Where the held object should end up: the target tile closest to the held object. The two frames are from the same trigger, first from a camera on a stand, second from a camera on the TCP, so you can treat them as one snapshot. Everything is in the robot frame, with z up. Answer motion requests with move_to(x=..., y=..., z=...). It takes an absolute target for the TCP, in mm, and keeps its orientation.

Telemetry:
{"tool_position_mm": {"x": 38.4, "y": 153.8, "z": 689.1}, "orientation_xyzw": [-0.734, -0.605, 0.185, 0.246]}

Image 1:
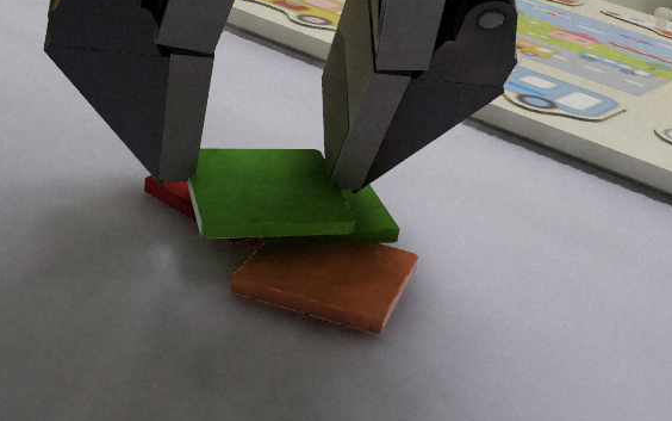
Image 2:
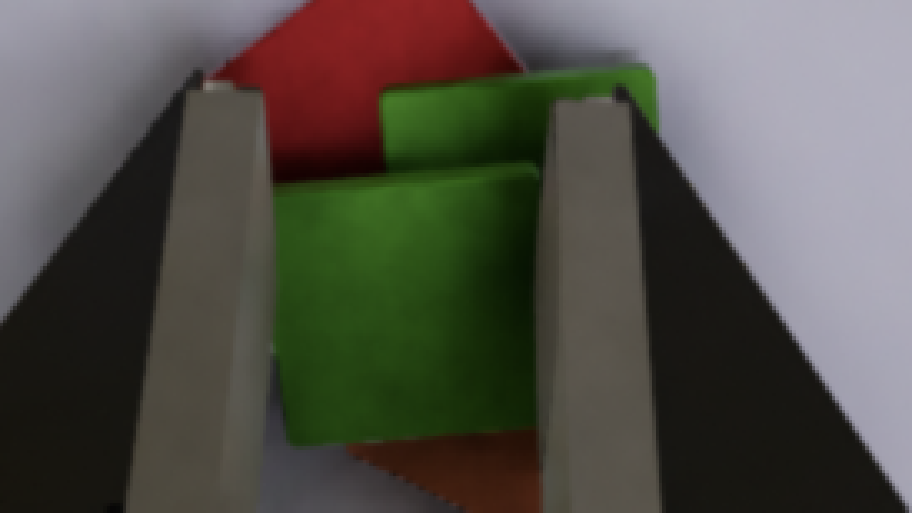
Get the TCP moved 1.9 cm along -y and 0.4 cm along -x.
move_to(x=34.4, y=134.8, z=689.1)
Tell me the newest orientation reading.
[-0.734, -0.605, 0.185, 0.246]
